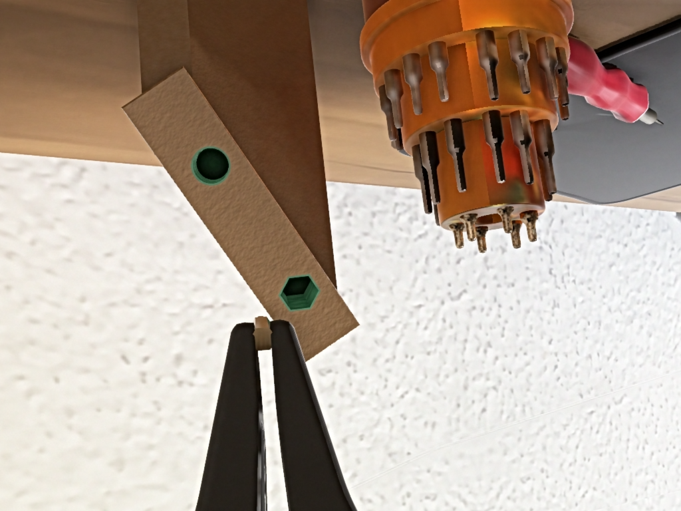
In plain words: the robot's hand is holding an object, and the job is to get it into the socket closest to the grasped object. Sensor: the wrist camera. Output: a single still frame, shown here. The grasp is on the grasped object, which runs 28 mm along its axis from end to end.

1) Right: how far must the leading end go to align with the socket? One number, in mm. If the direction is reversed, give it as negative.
8.5

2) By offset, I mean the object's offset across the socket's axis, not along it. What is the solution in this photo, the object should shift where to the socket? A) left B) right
B

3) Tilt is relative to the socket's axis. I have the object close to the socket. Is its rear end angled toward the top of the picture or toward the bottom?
Top

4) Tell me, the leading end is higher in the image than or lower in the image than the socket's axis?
Lower

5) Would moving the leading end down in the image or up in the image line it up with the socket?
Up

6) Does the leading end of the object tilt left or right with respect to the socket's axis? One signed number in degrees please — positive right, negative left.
1

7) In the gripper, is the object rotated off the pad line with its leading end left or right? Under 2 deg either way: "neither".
neither
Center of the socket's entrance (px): x=299, y=292
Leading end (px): x=260, y=319
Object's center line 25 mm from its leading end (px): x=262, y=336

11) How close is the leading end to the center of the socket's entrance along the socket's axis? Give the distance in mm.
Can't tell exactly when looking along the axis: about 4 to 21 mm. A look from the side would settle it.
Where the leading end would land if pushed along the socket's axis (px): x=258, y=306
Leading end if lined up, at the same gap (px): x=304, y=304
